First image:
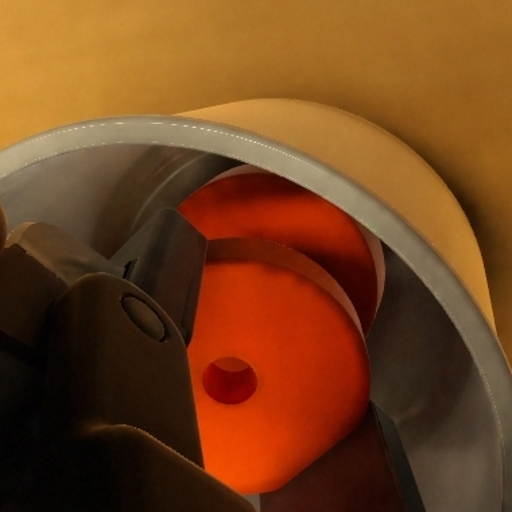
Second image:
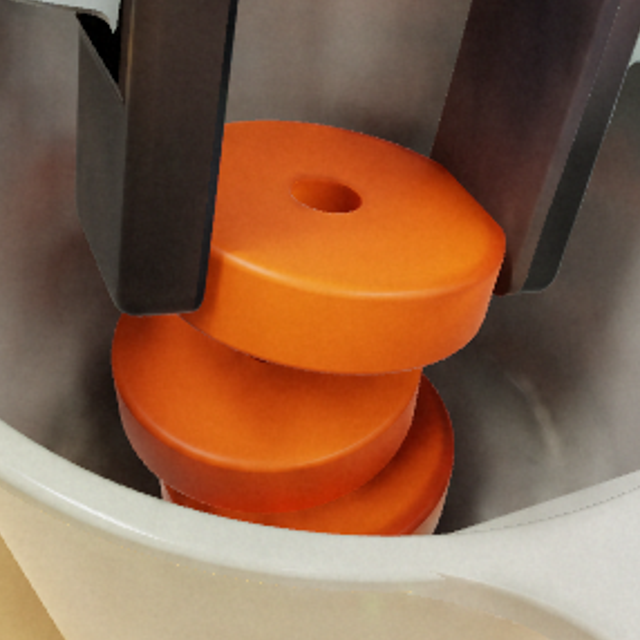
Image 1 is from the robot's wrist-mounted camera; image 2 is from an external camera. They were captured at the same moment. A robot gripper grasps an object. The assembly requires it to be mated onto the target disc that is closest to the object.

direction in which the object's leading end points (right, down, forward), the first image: [0.02, -0.40, 0.91]
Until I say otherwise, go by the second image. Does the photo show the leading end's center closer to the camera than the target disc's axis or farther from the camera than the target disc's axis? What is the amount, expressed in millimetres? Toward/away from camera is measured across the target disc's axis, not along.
closer, 2.0 mm
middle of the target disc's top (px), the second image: (272, 338)
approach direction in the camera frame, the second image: [-0.16, 0.65, 0.74]
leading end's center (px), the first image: (238, 353)
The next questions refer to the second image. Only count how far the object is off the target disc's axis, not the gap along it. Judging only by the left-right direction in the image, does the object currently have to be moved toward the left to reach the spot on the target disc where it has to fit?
Yes
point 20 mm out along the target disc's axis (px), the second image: (272, 213)
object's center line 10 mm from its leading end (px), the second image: (337, 194)
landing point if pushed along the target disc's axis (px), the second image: (316, 352)
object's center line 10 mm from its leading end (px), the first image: (237, 386)
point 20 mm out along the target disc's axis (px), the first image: (221, 337)
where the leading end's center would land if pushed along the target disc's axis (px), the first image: (262, 319)
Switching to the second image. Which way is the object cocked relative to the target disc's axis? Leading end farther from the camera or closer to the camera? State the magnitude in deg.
closer, 14°
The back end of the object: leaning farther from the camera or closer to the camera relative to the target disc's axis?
farther
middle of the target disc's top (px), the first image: (260, 287)
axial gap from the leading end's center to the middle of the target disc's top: 13.1 mm
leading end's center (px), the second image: (320, 275)
